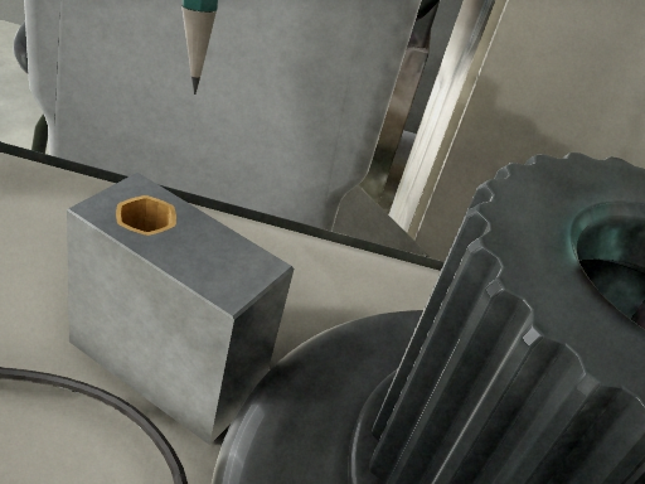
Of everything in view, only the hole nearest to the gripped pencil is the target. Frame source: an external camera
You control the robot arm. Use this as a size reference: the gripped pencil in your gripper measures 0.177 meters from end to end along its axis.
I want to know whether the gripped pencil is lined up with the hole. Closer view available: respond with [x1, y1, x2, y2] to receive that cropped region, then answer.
[40, 0, 360, 320]
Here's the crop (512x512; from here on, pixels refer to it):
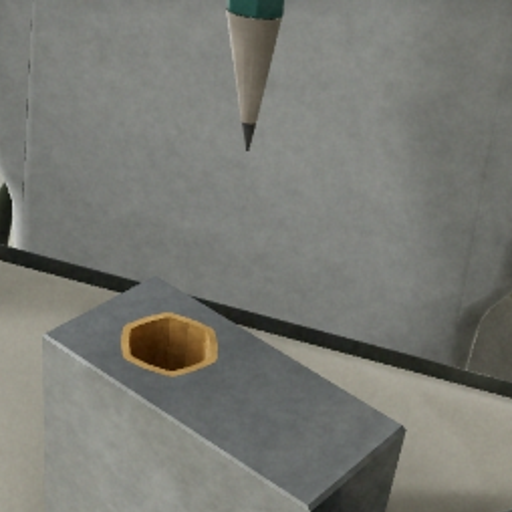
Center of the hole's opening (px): [169, 343]
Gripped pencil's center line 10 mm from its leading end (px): [251, 76]
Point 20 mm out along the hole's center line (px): [178, 229]
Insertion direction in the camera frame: [-0.21, 0.75, 0.62]
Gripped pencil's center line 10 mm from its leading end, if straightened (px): [255, 81]
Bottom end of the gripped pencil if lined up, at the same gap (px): [183, 150]
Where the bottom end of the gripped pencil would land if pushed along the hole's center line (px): [226, 339]
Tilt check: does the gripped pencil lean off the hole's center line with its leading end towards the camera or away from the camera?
Towards
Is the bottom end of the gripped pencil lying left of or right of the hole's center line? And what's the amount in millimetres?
Right, 8 mm
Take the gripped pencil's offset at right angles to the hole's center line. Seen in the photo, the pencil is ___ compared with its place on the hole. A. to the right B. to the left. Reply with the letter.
A
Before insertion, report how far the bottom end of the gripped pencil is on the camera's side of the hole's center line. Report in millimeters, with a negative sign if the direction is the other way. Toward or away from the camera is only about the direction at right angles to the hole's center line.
-2
